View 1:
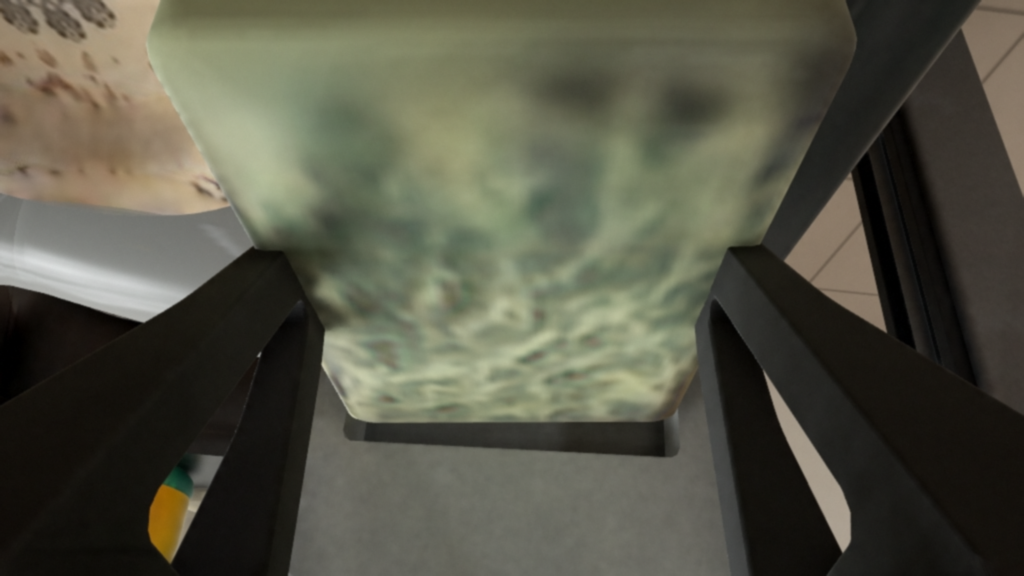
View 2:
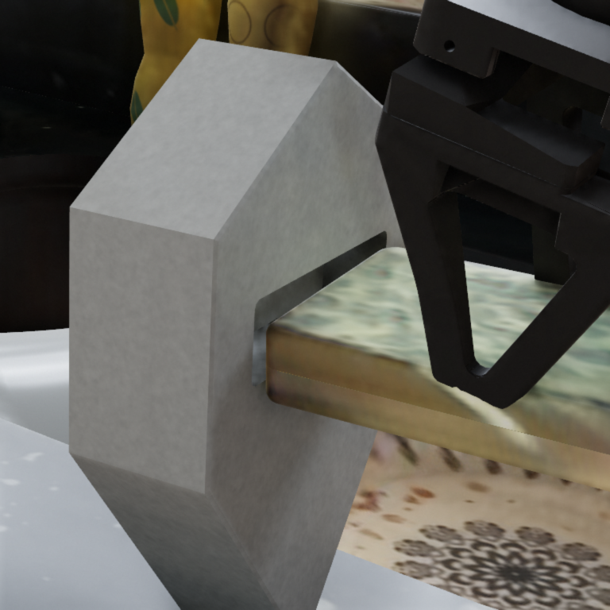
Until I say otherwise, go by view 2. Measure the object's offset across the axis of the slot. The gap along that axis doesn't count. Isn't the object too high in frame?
No
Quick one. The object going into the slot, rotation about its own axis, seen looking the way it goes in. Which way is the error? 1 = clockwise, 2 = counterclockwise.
2
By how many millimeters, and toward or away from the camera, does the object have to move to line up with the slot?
2 mm toward the camera.
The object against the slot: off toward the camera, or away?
away
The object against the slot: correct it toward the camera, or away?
toward the camera
